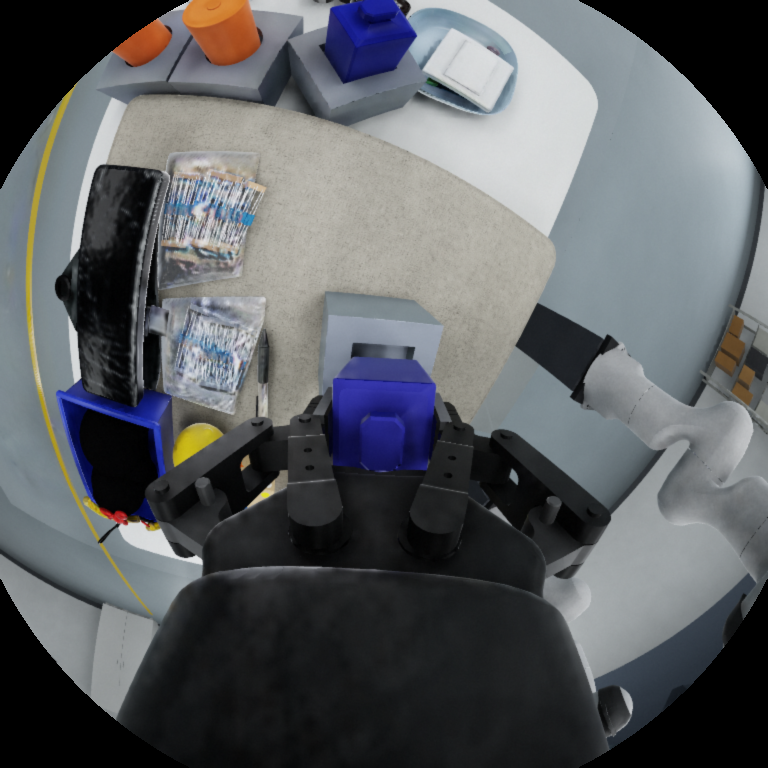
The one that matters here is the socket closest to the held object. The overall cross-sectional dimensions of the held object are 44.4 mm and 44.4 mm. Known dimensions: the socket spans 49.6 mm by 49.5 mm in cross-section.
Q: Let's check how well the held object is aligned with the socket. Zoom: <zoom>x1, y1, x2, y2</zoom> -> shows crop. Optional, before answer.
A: <zoom>240, 290, 530, 580</zoom>
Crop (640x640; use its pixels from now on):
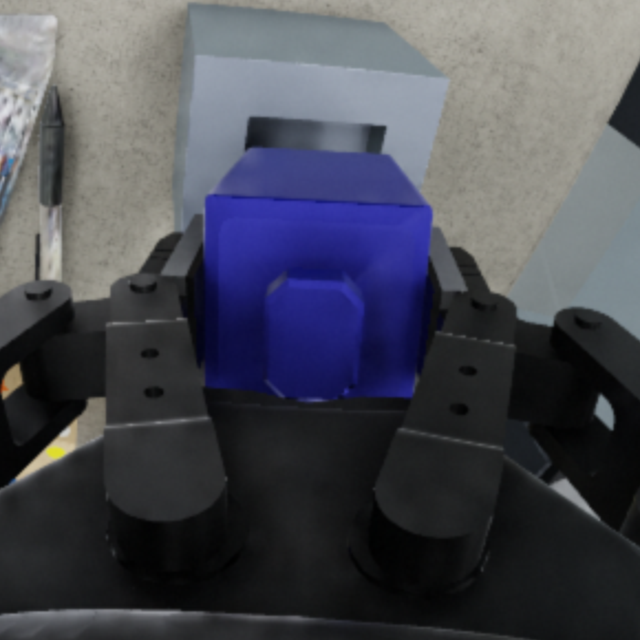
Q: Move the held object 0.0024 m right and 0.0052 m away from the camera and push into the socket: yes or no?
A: No. Swing the held object's tail end 5° right and 23° away from the camera, pivoting on its leading end. Turn it 4° clockwise, as seen from its tail end. Then make that move, and slide it straight in.
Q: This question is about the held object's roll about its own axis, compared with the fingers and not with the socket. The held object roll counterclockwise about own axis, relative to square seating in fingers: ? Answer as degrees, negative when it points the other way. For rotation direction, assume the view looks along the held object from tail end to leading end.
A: 0
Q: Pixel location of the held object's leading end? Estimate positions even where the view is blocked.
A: [316, 220]
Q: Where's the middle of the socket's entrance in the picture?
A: [308, 183]
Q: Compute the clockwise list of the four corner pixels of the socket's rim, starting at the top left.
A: [248, 115], [387, 124], [360, 242], [232, 240]
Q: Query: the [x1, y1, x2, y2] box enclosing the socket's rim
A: [232, 115, 387, 242]
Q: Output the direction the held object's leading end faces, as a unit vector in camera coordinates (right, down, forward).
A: [0.01, -0.21, 0.98]
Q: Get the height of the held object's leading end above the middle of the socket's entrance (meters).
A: 0.0308
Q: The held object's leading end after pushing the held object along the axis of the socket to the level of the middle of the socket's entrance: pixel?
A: [297, 174]
